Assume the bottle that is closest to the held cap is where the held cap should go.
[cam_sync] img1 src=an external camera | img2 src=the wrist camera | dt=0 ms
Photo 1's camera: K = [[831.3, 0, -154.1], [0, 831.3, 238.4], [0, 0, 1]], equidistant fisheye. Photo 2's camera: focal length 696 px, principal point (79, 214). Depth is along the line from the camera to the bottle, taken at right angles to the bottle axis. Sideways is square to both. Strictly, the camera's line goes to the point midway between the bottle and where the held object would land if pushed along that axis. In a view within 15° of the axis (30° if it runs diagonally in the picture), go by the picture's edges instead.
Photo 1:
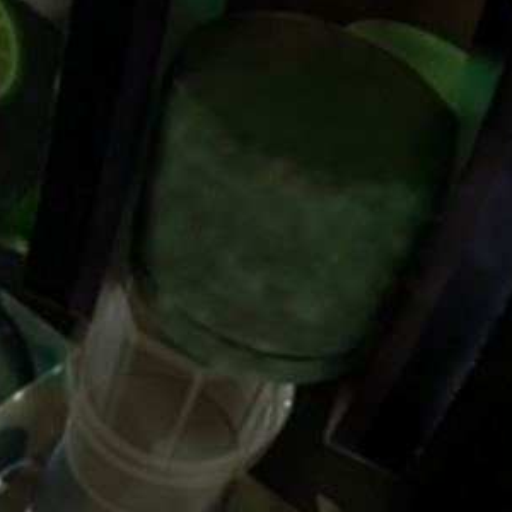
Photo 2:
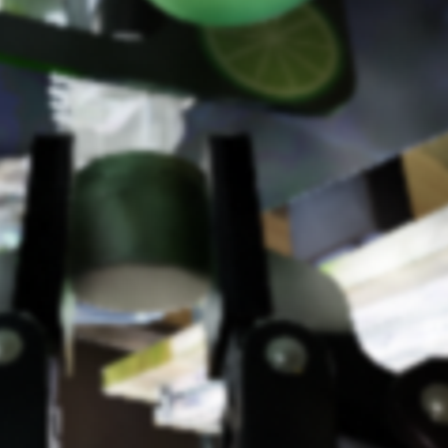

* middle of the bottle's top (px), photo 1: (209, 292)
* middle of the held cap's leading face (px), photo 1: (260, 273)
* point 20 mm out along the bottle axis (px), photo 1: (262, 112)
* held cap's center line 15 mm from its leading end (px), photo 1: (306, 140)
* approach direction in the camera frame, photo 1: [0.07, 0.72, 0.68]
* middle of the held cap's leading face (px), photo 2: (140, 187)
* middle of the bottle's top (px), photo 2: (119, 177)
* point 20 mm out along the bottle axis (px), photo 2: (117, 277)
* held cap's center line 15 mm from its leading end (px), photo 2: (139, 263)
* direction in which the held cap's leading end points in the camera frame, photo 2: [0.05, -0.89, 0.46]
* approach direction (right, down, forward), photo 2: [0.05, -0.88, 0.46]
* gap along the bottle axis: 3.0 mm
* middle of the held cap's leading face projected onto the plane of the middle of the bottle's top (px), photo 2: (140, 172)
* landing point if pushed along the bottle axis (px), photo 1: (251, 296)
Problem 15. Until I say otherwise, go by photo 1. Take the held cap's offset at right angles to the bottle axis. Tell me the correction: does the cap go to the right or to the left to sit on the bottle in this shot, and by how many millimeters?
To the left, 3.9 millimeters
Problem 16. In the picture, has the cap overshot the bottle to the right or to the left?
It has overshot to the right.
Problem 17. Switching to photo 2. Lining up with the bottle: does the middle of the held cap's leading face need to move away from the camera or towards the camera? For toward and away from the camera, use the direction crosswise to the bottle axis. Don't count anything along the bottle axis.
away
